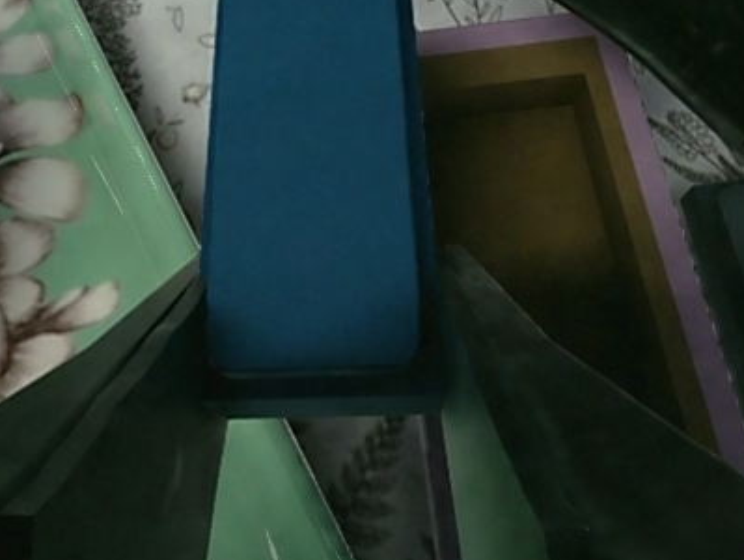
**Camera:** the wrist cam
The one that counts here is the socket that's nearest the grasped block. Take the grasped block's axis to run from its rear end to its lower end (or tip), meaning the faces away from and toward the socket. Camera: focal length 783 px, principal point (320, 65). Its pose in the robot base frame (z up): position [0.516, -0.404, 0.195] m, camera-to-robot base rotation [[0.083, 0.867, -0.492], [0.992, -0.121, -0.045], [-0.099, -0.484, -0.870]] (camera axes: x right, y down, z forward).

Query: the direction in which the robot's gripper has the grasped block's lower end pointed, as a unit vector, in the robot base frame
[0.03, 0.01, -1.00]

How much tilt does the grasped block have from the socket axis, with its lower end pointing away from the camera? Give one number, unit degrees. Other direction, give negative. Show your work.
If it were straight, the grasped block would be seen about 20° from end-on
It's seen about 21° from end-on
Its rear end leans 21 - 20 = 1° further from the camera, so its lower end points nearer to the camera
Answer: -1

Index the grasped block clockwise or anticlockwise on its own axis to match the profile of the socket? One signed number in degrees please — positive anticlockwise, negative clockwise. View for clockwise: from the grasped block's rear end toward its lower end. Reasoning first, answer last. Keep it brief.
Across its lower end, its midline runs from (232, 210) to (425, 201)
Matched to the socket, that would run from (232, 216) to (424, 194)
So it's rolled about 4° clockwise
Answer: 4

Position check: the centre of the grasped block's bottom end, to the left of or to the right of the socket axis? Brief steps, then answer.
Lower end at (327, 205), socket at (535, 245)
Gap along the axis ≈ 16.9 mm
Pushed straight in, it lands at (336, 236)
Its miss has a component of 198.9 px to the left
Scale that way ≈ 5.62 px/mm
Offset = 198.9 / 5.62 = 35.4 mm
Answer: left

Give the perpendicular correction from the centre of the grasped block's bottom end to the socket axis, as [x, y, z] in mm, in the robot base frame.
[5.7, 35.1, 0.0]

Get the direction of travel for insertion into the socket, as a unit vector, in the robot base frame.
[0.00, 0.00, -1.00]
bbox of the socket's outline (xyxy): [414, 72, 689, 460]
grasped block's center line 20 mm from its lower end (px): (313, 156)
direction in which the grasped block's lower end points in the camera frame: [0.11, 0.51, 0.86]
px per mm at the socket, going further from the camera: 5.5
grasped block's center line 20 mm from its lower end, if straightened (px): (315, 159)
